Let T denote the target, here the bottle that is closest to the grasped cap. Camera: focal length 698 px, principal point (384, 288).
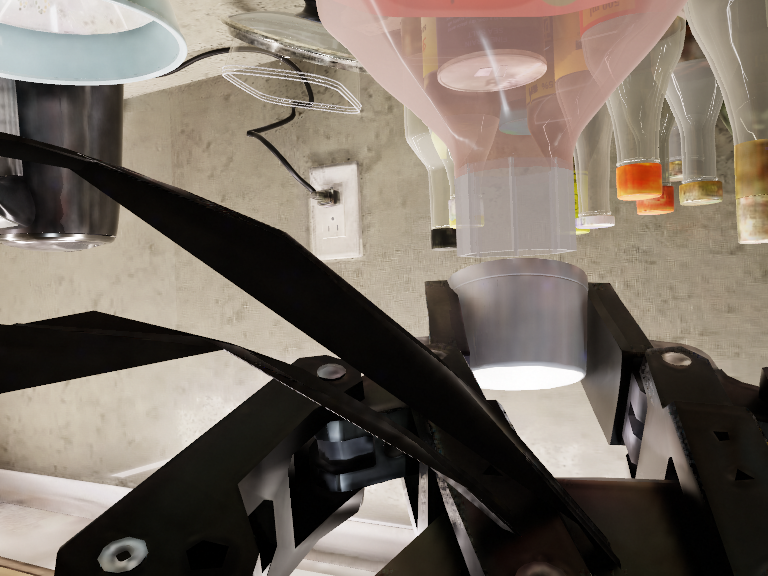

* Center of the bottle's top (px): (515, 253)
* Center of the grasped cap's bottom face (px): (515, 281)
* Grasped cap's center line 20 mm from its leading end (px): (519, 364)
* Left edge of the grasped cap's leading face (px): (446, 284)
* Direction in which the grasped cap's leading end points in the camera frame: [0.02, -0.95, 0.32]
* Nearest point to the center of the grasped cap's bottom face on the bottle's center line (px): (516, 281)
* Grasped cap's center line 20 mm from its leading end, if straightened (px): (519, 366)
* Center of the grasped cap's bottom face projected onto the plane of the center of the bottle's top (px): (514, 254)
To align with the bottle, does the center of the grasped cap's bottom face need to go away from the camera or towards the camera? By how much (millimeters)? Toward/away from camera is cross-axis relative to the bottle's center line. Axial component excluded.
Can't tell exactly from this view: somewhere between 15.0 mm towards and 3.0 mm away. A closer look or another angle would help.
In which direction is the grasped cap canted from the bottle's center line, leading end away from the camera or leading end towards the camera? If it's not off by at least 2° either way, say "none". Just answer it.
Away
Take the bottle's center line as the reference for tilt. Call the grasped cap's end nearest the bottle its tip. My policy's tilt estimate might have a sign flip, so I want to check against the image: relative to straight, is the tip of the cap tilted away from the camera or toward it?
The tip is tilted away from the camera.
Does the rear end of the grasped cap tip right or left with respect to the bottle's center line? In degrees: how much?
0°
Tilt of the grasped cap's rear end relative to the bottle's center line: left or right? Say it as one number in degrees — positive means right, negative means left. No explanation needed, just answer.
0
